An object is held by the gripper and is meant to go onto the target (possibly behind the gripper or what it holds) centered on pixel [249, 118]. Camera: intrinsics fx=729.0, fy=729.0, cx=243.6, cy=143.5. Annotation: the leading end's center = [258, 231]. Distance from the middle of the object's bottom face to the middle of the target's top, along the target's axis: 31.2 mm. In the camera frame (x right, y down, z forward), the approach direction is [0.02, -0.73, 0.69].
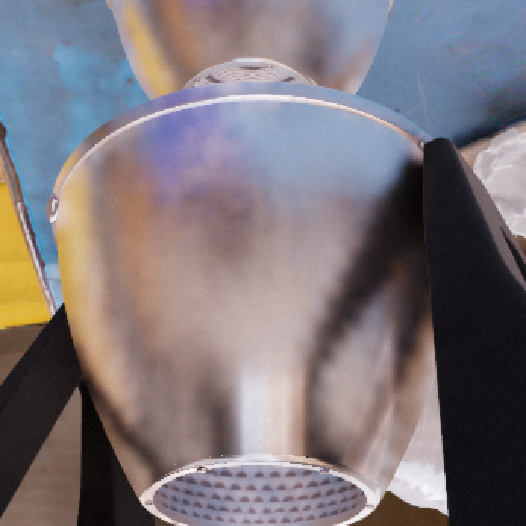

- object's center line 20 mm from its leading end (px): [258, 334]
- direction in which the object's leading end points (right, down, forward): [0.01, -0.73, 0.68]
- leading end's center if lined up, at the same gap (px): [247, 240]
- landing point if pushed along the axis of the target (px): [258, 108]
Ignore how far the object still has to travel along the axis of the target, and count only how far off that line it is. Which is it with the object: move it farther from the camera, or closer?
Move it farther from the camera, 2.9 mm.
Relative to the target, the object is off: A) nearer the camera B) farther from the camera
A
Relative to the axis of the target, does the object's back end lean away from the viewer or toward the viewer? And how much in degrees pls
0°
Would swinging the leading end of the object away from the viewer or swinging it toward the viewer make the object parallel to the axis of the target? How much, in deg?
0°
